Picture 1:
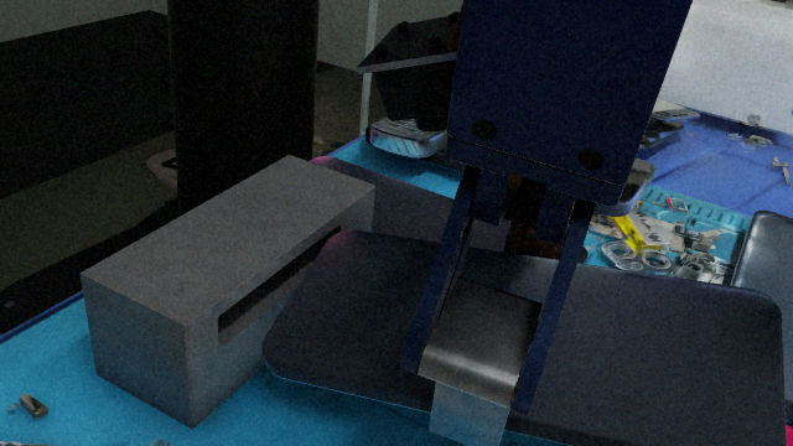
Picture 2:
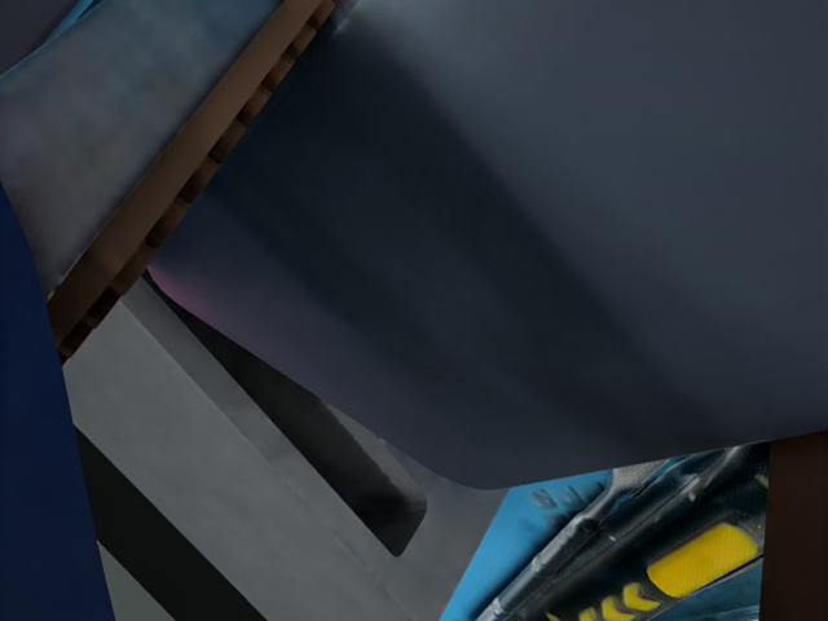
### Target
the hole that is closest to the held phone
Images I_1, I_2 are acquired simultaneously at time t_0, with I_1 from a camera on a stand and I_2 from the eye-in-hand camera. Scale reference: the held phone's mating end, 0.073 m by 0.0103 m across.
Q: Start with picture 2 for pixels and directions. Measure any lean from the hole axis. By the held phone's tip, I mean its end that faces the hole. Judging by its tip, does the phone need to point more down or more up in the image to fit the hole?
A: up
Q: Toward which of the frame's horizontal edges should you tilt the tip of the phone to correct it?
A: Toward the top edge
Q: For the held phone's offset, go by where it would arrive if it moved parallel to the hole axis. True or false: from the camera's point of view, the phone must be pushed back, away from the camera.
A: False
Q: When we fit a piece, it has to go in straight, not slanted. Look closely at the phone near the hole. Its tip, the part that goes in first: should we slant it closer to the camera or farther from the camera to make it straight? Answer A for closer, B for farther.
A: A
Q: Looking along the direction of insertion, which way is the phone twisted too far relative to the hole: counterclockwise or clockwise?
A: counterclockwise
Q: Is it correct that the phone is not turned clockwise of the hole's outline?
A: Yes
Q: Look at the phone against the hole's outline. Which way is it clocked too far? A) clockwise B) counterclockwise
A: B
